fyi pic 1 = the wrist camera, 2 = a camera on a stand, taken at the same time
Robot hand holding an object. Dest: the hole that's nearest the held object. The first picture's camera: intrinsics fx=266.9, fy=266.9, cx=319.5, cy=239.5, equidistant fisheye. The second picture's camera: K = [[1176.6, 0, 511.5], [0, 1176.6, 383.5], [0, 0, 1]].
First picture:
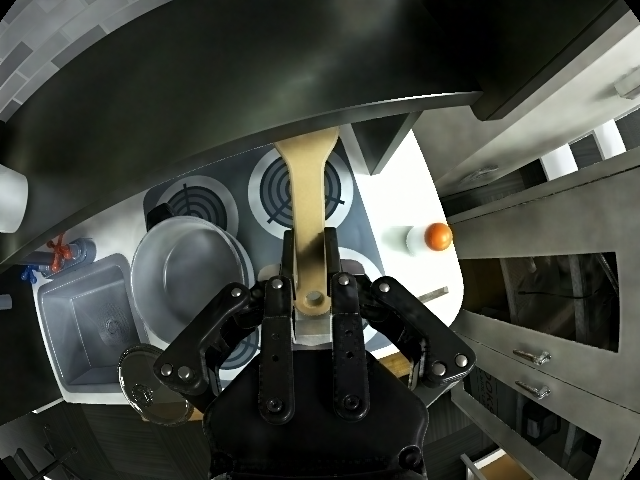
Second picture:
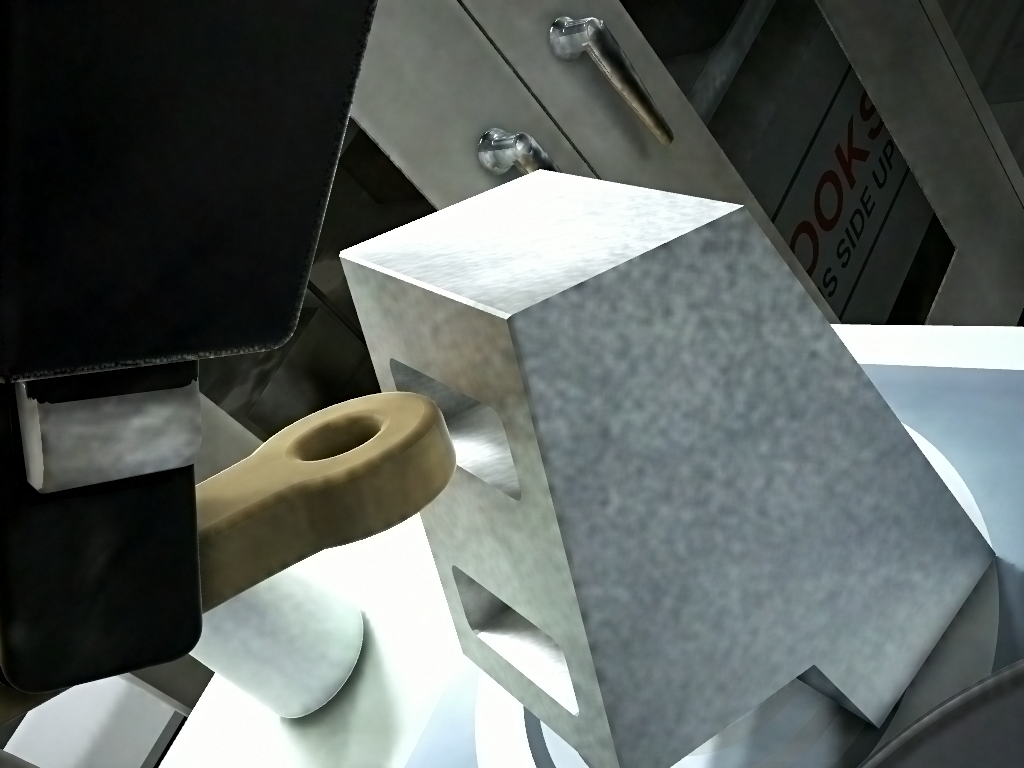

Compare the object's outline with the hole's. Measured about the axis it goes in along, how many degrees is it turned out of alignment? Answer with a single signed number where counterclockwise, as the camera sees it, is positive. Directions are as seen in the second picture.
+5 degrees
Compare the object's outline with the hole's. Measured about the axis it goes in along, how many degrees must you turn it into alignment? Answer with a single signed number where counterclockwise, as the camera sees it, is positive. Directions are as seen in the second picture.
-5 degrees
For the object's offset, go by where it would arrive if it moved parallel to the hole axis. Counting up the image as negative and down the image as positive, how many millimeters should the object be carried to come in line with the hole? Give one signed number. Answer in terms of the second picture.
+1.5 mm
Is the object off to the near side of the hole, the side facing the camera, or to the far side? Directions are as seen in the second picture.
near
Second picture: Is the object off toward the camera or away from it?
toward
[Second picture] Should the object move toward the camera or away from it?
away
